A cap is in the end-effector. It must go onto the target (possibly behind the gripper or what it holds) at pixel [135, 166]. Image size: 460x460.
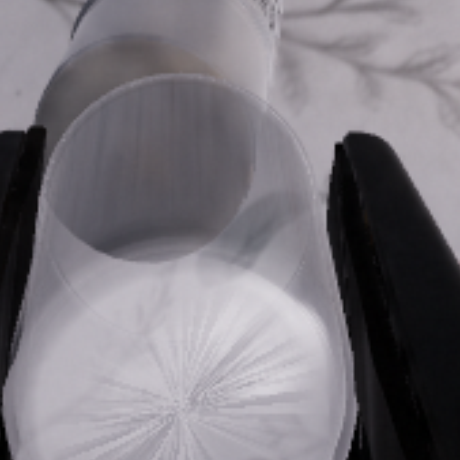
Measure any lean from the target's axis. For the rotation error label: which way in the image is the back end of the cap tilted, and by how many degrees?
Right, 8°
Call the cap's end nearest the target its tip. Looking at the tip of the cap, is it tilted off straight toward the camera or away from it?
Away
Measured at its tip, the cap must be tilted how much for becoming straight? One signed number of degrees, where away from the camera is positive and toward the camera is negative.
-3°
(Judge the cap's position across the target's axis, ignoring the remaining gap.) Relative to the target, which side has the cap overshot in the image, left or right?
Right
